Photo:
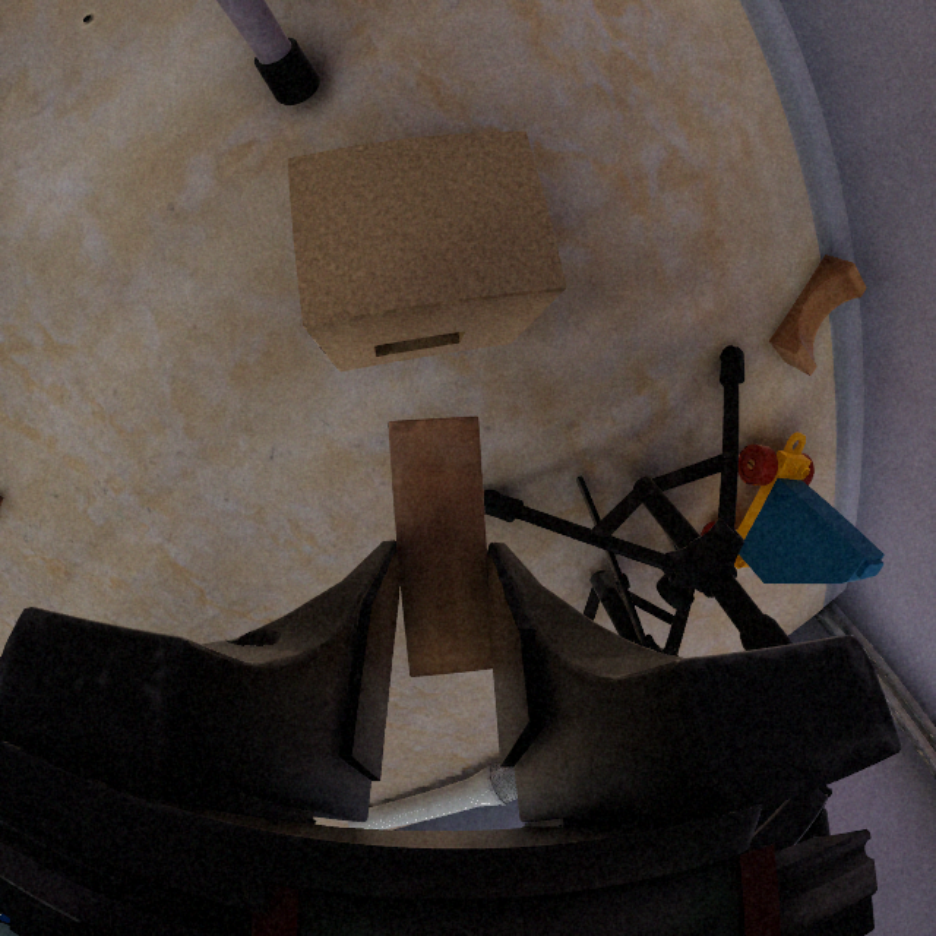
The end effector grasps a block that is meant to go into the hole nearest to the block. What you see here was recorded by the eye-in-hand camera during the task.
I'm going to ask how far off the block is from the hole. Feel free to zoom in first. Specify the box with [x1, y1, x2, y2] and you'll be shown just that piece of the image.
[120, 230, 670, 780]
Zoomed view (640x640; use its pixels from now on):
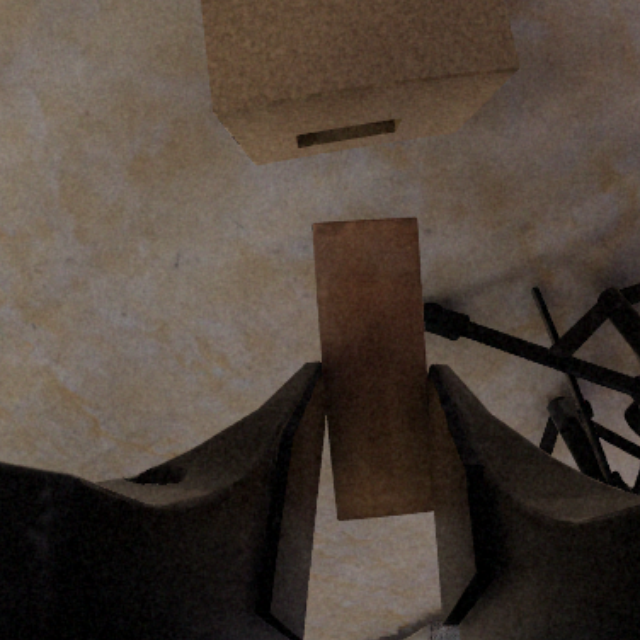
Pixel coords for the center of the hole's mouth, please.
[348, 133]
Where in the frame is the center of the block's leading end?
[363, 221]
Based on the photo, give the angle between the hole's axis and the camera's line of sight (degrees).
78 degrees
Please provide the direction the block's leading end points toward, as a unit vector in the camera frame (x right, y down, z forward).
[-0.06, -1.00, -0.04]
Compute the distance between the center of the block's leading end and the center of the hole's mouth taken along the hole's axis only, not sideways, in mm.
22.5 mm
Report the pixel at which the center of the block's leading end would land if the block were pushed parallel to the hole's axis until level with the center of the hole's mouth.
[348, 134]
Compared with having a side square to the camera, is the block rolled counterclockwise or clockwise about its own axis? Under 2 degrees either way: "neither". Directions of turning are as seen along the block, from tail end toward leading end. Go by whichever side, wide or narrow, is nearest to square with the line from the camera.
clockwise
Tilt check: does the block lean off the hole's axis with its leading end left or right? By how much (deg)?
right, 7 degrees
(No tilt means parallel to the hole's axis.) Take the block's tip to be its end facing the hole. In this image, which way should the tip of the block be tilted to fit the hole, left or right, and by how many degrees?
Left, 7 degrees
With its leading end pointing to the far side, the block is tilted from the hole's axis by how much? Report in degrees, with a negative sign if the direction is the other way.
0
